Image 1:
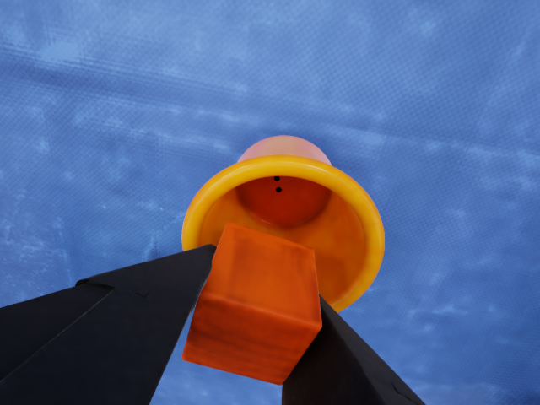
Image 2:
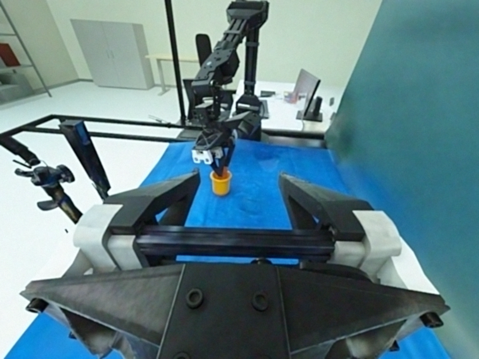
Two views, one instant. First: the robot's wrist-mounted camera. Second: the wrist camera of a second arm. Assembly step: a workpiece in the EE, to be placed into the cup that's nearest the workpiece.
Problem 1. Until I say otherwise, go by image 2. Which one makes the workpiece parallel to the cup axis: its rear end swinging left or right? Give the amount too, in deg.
left, 4 degrees
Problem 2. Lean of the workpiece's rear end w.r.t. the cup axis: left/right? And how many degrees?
right, 4 degrees
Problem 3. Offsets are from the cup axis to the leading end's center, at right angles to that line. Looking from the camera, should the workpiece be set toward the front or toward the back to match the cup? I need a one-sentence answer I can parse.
It should be set toward the back.
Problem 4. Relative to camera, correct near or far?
Far
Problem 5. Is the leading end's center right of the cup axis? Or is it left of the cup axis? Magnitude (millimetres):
right, 3 mm
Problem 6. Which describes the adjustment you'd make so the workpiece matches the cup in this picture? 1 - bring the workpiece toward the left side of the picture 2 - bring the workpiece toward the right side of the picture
1
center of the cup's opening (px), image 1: (281, 256)
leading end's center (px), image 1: (258, 265)
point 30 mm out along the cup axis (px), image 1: (276, 351)
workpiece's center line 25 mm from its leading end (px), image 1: (245, 345)
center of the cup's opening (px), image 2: (221, 174)
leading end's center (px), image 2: (222, 175)
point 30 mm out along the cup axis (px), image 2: (220, 166)
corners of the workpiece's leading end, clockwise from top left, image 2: (219, 172), (227, 174), (225, 179), (216, 177)
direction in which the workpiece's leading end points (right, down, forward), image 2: [-0.12, 0.79, 0.60]
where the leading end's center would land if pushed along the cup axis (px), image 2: (222, 176)
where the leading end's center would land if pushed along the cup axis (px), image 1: (259, 262)
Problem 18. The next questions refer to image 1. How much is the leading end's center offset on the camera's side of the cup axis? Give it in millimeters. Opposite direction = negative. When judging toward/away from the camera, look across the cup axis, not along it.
-3
